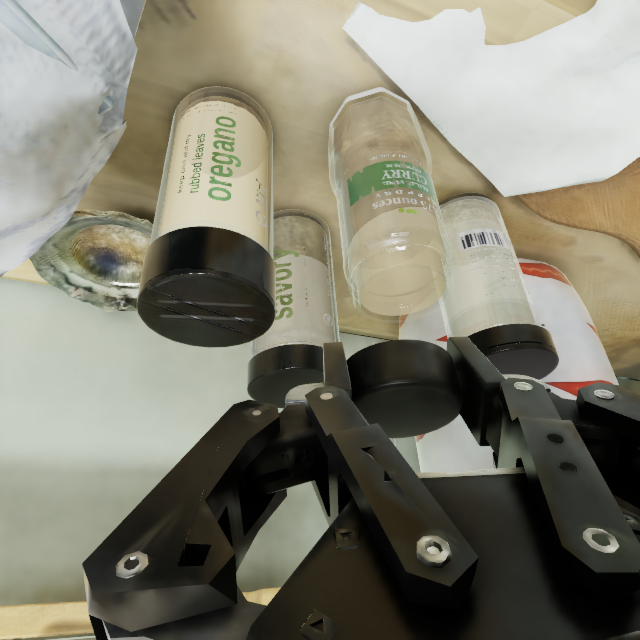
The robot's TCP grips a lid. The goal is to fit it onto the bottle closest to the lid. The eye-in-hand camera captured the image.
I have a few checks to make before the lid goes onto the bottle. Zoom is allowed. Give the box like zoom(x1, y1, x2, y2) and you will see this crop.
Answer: zoom(240, 210, 510, 480)
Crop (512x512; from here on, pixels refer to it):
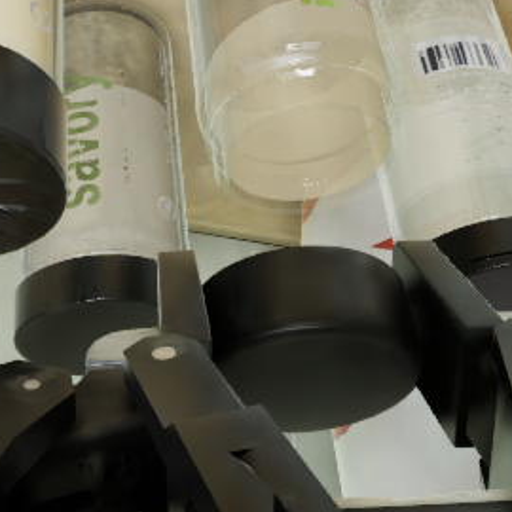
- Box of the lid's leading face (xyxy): [188, 243, 404, 360]
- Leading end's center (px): (295, 307)
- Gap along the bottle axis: 25.7 mm
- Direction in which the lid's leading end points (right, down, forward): [-0.03, -0.78, 0.62]
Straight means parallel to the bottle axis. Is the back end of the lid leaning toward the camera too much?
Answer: Yes
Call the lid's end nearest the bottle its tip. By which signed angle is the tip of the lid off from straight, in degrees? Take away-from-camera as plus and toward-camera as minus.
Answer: +6°
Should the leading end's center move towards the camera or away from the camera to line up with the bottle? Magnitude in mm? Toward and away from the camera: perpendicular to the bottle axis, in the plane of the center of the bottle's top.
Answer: 9.2 mm towards
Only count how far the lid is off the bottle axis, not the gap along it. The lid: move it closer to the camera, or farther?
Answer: Closer
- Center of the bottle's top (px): (309, 163)
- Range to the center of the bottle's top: 17.6 cm
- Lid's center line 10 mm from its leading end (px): (302, 354)
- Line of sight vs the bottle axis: 56 degrees
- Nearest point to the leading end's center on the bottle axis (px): (331, 280)
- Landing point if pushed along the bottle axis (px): (277, 194)
